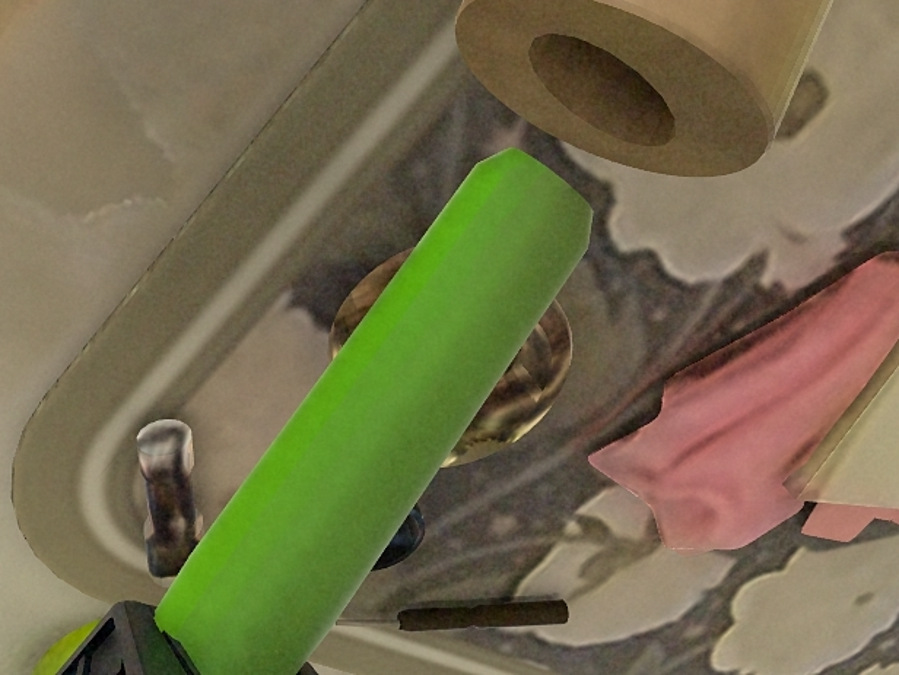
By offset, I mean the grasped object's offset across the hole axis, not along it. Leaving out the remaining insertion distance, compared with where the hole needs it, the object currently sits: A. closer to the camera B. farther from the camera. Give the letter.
B
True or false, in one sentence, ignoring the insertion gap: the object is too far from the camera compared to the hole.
True, it is too far from the camera.
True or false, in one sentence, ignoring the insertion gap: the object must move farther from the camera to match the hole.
False, it must not move farther from the camera.
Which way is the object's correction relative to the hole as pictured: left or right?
Right
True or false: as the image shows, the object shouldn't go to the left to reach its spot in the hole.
True
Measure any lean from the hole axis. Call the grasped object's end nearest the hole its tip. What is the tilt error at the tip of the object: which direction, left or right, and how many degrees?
Right, 10°
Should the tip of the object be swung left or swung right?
It should be swung left.
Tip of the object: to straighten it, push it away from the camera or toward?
Away
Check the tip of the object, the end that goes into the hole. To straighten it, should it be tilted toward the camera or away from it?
Away from it
